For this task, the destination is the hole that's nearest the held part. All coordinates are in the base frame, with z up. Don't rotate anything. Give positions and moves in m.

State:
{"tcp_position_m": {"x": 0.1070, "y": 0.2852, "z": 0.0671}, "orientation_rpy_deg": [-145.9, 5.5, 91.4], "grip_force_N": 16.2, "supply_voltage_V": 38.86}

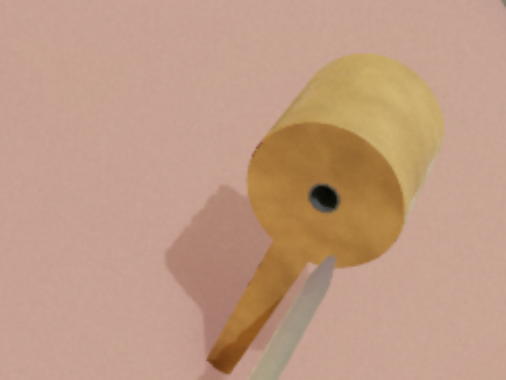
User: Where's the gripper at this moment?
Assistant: {"x": 0.1070, "y": 0.2852, "z": 0.0671}
